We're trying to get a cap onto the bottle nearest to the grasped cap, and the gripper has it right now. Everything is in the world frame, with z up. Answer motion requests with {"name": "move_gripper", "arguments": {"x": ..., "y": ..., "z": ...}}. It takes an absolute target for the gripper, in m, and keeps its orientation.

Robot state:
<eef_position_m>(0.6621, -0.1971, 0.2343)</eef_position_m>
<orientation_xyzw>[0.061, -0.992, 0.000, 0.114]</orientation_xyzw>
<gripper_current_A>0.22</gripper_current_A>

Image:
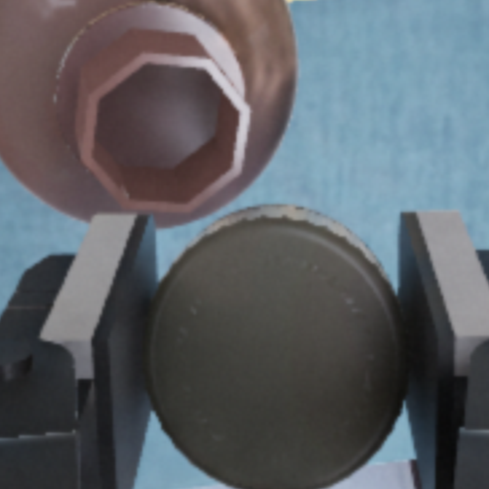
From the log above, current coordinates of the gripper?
(0.6621, -0.1971, 0.2343)
